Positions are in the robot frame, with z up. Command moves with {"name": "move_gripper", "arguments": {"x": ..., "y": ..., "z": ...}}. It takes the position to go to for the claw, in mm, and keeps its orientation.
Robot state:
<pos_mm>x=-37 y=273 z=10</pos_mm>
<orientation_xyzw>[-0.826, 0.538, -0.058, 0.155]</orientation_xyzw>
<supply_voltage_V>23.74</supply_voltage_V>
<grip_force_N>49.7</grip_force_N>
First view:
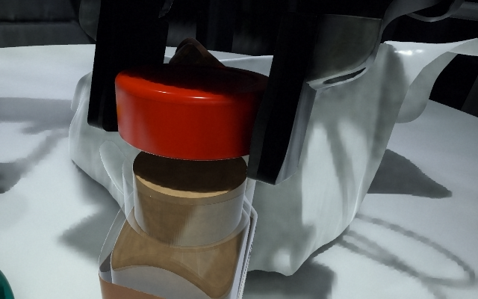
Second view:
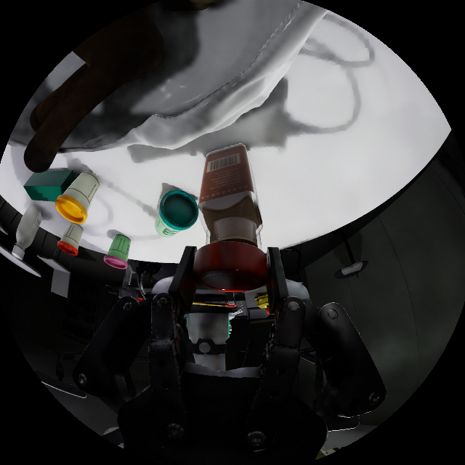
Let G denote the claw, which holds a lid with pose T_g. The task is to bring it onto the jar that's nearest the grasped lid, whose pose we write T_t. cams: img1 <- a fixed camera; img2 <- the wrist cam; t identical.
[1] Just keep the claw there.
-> {"name": "move_gripper", "arguments": {"x": -37, "y": 273, "z": 10}}

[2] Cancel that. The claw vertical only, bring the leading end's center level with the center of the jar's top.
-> {"name": "move_gripper", "arguments": {"x": -37, "y": 273, "z": 1}}
